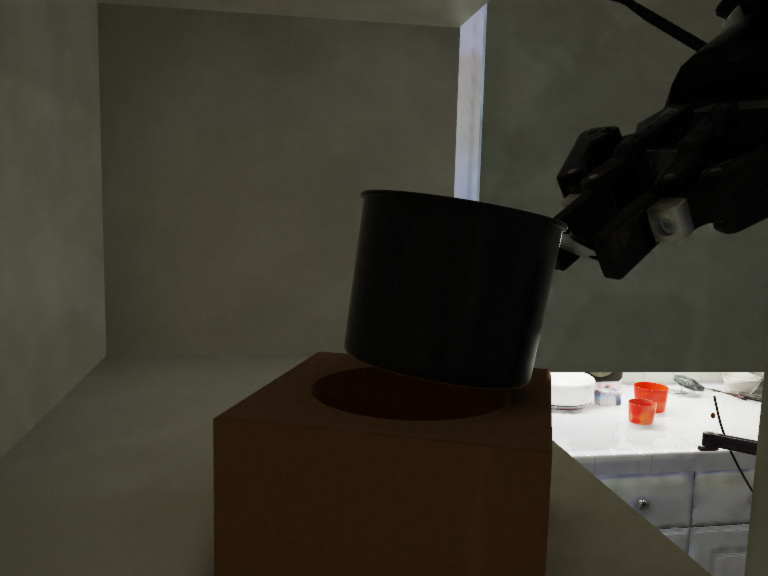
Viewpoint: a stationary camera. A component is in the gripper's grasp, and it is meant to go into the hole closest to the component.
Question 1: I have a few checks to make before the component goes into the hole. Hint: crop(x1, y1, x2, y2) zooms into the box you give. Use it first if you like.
crop(250, 90, 670, 510)
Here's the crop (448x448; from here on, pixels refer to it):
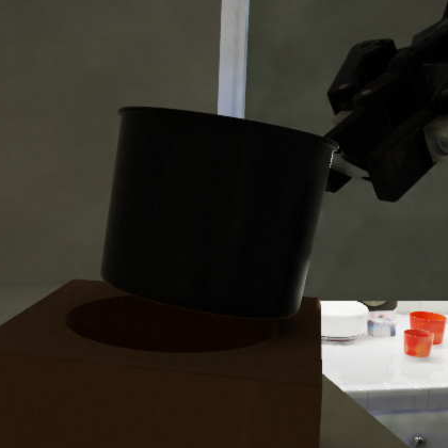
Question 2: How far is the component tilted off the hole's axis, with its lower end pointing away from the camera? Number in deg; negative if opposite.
-5
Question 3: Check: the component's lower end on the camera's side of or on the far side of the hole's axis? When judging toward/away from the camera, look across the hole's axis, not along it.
Far side
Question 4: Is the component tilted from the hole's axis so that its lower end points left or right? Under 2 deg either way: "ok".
Left
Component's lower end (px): (197, 297)
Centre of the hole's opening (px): (170, 319)
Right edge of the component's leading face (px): (294, 314)
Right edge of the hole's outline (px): (277, 323)
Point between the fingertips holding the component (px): (347, 176)
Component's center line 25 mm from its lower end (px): (209, 227)
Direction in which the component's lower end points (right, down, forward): [-0.17, 0.98, 0.04]
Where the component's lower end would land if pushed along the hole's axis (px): (196, 316)
